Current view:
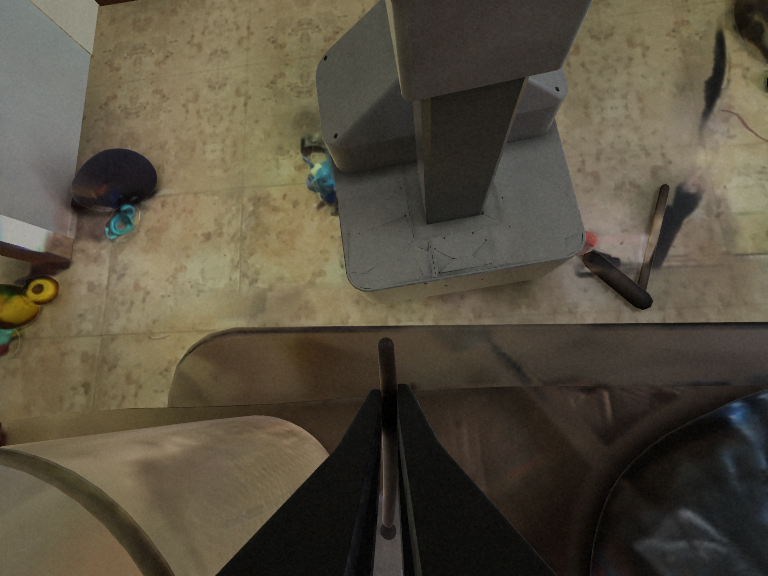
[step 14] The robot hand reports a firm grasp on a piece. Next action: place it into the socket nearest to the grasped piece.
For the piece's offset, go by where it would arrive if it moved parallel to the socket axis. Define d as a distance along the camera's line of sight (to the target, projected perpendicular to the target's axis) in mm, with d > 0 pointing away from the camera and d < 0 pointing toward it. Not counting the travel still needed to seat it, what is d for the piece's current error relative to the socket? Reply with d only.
-1.9
